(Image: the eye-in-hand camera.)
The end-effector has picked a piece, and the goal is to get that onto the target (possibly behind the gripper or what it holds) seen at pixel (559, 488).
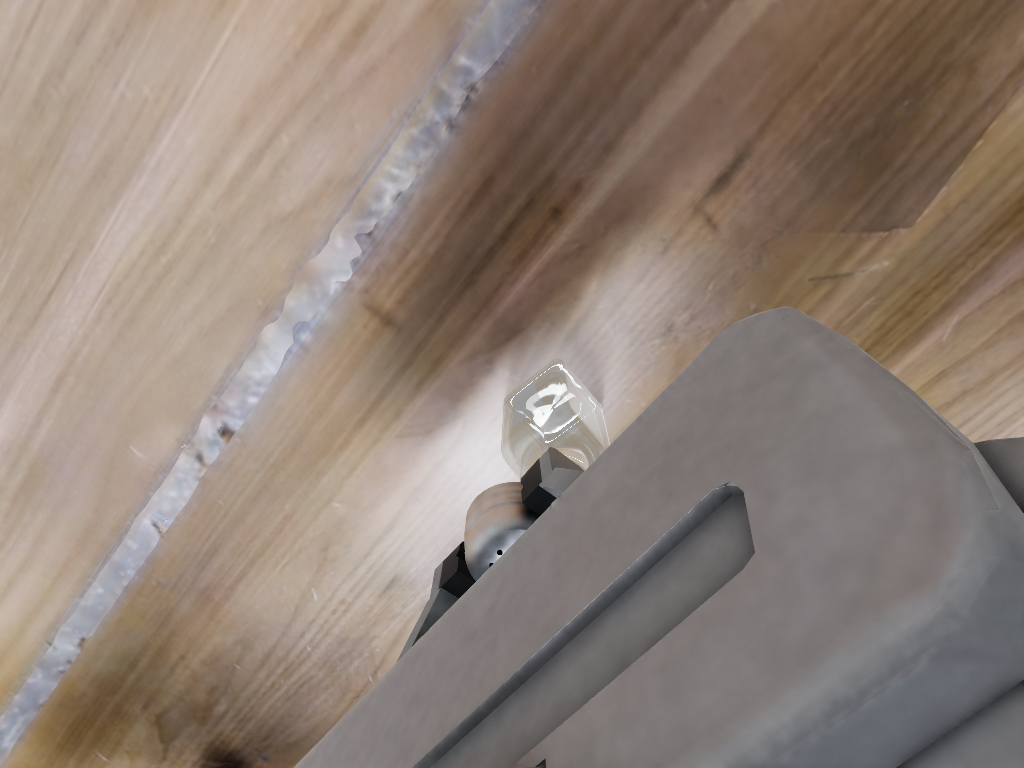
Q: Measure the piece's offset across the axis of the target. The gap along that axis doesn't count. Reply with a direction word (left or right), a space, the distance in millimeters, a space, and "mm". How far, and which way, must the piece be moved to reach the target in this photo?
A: right 16.5 mm
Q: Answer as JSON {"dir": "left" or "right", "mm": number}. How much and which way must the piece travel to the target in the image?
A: {"dir": "right", "mm": 16.5}
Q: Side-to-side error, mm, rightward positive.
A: -16.5 mm
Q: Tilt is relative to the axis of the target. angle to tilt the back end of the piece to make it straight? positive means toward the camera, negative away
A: +3°
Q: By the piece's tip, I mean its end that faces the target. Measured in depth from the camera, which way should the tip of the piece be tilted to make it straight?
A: Away from the camera
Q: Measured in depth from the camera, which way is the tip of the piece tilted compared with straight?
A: Toward the camera
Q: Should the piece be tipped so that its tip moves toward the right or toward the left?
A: Its tip should move toward the right.
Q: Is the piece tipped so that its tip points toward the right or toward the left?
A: Its tip points toward the left.
